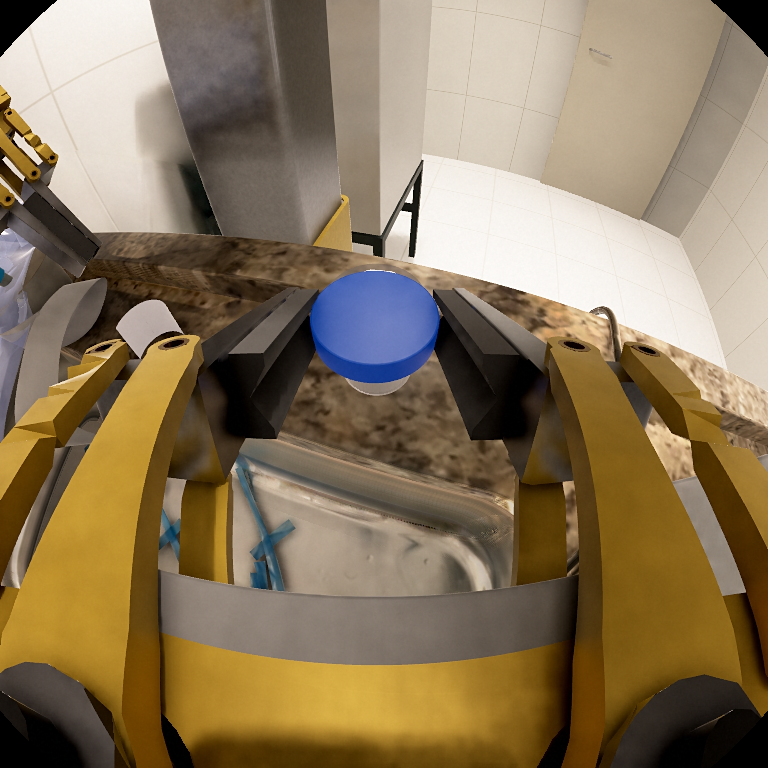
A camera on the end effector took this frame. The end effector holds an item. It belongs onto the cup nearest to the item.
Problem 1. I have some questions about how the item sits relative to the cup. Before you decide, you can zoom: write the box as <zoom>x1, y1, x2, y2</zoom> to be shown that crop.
<zoom>240, 170, 530, 460</zoom>
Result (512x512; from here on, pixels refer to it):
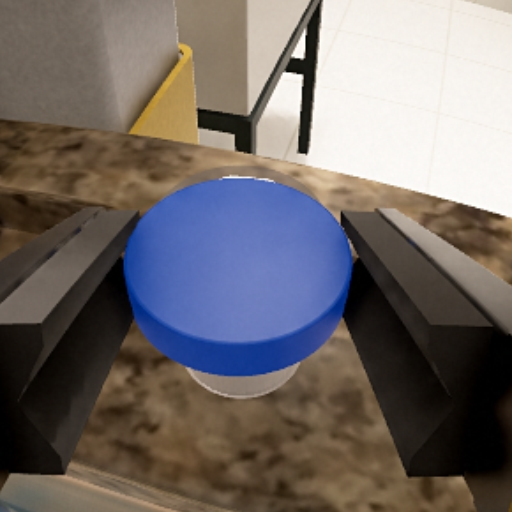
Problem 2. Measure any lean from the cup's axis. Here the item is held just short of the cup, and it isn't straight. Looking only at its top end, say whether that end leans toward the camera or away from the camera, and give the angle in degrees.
Away from the camera, 2.9°
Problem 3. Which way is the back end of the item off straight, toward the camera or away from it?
Away from the camera, by 2.9°.
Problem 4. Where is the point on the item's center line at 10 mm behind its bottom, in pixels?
(237, 251)
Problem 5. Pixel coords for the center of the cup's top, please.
(239, 229)
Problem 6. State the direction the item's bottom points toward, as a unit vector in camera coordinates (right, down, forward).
[-0.02, 0.52, 0.85]
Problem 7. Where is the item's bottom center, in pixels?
(238, 283)
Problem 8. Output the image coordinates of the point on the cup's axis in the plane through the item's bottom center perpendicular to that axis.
(238, 203)
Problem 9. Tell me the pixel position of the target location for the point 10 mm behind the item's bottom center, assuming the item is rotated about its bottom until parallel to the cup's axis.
(237, 253)
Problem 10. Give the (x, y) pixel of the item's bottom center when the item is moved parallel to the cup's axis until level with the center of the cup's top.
(238, 308)
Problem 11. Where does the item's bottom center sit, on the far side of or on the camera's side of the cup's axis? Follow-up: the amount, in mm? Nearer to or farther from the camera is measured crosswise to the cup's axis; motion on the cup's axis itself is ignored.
camera's side, 23.6 mm
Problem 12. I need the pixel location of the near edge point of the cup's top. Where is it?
(240, 293)
